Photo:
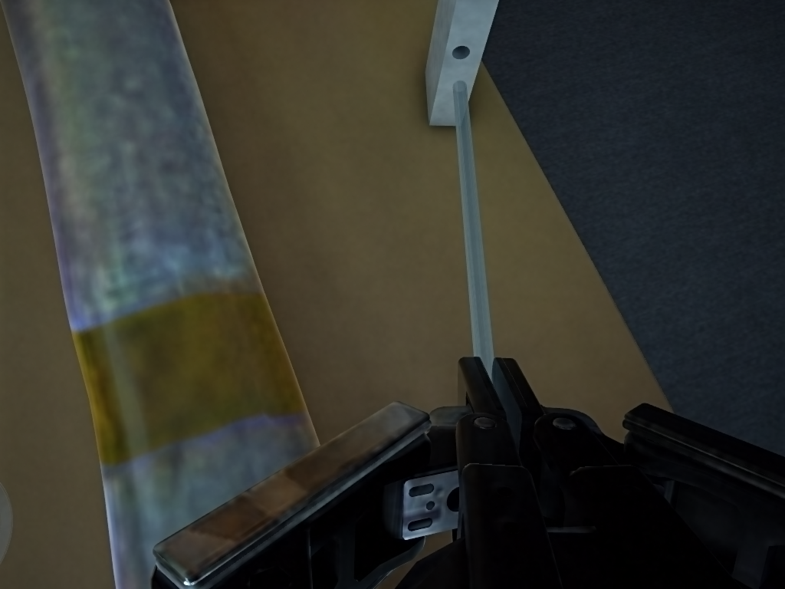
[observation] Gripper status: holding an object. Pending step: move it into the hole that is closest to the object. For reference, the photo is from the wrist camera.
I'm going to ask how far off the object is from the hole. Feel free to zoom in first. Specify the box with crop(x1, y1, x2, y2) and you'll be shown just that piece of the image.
crop(400, 30, 550, 180)
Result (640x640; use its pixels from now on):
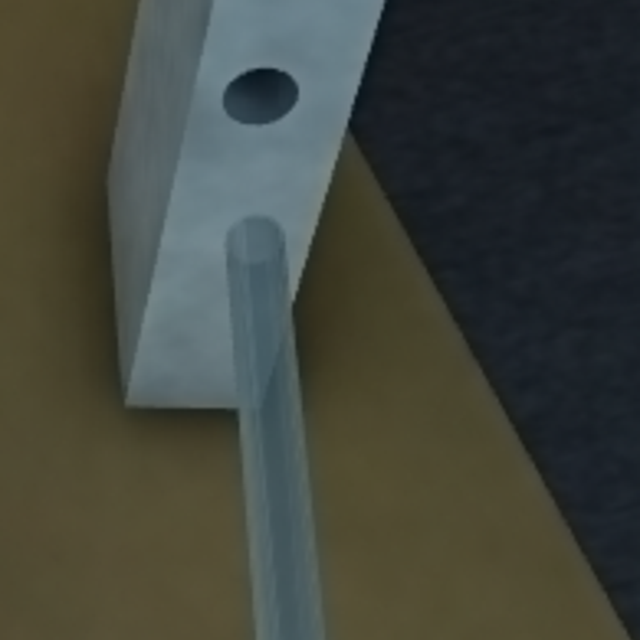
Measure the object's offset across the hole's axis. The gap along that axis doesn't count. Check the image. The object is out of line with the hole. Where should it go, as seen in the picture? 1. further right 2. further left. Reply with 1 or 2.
1
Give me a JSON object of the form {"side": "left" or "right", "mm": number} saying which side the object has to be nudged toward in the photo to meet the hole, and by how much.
{"side": "right", "mm": 2}
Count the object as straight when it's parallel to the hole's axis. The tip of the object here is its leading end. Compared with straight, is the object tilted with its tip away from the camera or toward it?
It's tilted with its tip away from the camera.
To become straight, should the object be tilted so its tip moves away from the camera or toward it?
It should be tilted so its tip moves toward the camera.
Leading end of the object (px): (254, 239)
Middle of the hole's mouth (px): (260, 97)
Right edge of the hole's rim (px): (298, 90)
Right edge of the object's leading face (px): (284, 235)
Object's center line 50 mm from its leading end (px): (284, 572)
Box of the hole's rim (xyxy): [222, 67, 298, 125]
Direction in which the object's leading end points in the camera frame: [0.01, -0.83, 0.56]
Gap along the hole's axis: 19 mm
